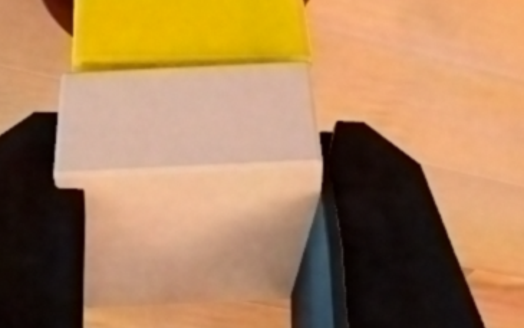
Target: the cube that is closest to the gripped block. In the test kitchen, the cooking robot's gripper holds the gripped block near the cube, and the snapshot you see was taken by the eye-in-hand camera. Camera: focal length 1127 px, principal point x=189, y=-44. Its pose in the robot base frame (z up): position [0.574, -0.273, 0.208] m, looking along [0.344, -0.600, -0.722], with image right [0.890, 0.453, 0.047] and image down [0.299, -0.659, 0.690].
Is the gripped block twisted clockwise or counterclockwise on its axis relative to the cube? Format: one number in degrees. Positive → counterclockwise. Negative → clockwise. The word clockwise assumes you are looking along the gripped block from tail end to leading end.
6

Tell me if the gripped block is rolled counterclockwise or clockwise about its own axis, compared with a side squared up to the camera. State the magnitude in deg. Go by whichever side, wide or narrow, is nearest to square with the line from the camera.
counterclockwise, 2 degrees

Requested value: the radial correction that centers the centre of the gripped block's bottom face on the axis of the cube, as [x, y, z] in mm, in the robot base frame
[0.6, -1.8, 0.0]

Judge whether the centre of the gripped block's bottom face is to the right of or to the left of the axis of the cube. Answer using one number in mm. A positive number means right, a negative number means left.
0.3

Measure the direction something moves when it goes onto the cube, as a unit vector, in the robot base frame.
[0.00, 0.00, -1.00]

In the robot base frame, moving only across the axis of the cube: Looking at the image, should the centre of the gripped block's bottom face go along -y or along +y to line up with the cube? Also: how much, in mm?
-y, 1.8 mm

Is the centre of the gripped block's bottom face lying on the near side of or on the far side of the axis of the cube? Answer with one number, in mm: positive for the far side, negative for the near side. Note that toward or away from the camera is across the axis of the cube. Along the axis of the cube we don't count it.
-1.9

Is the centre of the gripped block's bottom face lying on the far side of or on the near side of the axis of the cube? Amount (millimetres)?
near side, 1.9 mm

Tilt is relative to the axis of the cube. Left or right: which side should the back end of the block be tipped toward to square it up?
Right

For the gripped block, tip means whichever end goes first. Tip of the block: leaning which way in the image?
Right

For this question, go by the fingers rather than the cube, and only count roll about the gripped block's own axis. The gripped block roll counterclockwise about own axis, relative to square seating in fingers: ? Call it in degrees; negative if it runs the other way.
8

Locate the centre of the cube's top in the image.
x=188, y=137

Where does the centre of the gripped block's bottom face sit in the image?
x=191, y=139

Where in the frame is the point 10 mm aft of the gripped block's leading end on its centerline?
x=193, y=210

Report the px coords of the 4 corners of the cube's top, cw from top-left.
x=70, y=62, x=317, y=61, x=289, y=202, x=75, y=204

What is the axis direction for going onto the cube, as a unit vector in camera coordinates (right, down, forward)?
[-0.05, -0.69, 0.72]

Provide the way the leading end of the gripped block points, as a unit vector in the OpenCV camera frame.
[-0.02, -0.70, 0.71]

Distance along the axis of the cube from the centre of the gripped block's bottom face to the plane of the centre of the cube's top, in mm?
1.8 mm

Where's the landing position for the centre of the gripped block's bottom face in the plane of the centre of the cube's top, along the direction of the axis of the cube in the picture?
x=190, y=128

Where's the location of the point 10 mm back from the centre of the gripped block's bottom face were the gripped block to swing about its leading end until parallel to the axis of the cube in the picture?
x=195, y=209

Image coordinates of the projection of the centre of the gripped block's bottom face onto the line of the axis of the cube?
x=189, y=149
